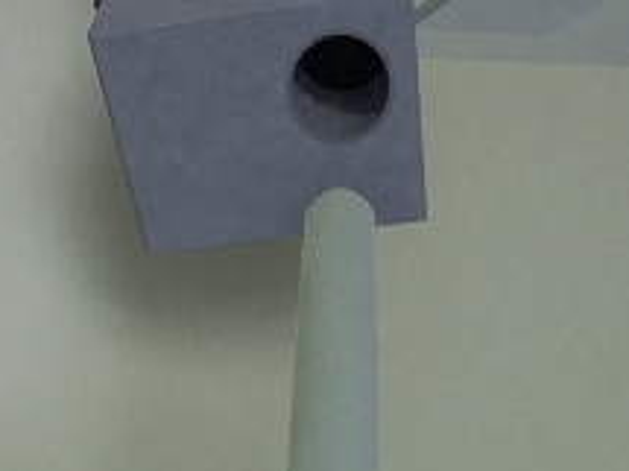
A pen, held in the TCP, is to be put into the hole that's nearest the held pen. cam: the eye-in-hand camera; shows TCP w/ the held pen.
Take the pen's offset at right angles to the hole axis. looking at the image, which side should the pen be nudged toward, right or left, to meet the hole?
left
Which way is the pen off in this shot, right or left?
It's off to the right.
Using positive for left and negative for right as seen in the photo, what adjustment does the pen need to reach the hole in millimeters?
+0.8 mm
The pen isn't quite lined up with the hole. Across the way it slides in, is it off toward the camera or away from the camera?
away
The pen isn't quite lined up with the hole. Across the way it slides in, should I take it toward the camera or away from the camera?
toward
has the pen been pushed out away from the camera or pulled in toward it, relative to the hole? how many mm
pushed out away from the camera, 5.7 mm
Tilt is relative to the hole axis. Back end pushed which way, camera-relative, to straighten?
Toward the camera.
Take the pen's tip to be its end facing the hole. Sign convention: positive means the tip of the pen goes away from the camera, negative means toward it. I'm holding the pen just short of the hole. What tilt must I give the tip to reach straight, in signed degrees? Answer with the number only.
13
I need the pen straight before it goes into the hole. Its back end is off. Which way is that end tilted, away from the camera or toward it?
Away from the camera.
